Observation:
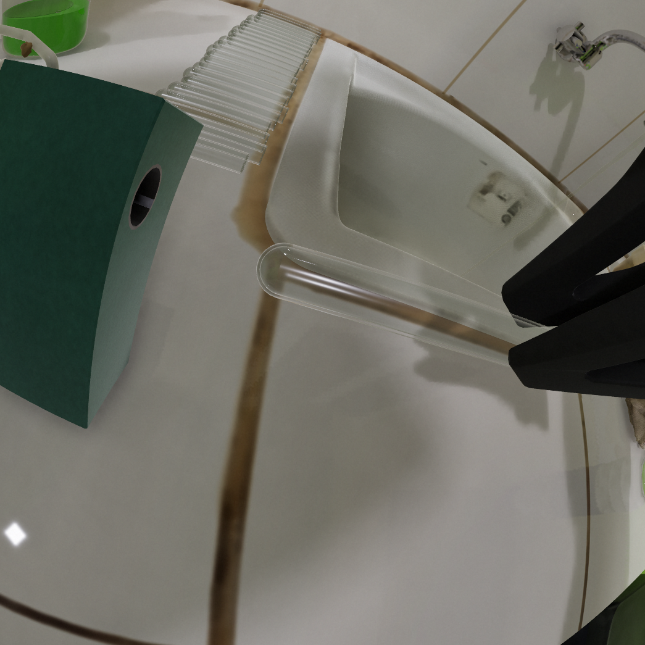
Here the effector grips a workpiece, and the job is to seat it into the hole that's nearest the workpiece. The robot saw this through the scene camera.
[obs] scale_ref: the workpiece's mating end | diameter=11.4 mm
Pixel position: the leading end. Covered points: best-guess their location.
(258, 263)
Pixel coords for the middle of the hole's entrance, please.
(145, 197)
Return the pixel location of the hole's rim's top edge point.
(158, 167)
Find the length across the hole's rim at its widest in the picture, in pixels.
63
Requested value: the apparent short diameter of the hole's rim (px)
19
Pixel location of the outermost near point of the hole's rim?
(136, 192)
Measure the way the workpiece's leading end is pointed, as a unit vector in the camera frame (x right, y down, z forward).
[-0.96, -0.29, 0.01]
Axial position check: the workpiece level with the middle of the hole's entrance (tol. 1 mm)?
No
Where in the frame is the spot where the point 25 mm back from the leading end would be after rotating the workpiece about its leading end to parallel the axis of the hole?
(364, 306)
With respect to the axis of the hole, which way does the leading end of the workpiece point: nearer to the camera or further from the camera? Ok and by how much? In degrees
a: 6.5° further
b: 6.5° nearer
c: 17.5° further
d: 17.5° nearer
c
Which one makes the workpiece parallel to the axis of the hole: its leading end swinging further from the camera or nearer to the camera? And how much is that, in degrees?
17.5° nearer
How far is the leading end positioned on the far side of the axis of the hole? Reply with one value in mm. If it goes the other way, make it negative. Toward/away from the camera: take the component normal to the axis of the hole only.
-5
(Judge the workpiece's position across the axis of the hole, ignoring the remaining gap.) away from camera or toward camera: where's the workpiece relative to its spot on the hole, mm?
toward camera, 5 mm
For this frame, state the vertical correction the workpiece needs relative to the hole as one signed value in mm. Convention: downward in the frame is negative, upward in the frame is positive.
+4 mm
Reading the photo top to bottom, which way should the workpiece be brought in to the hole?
Toward the top
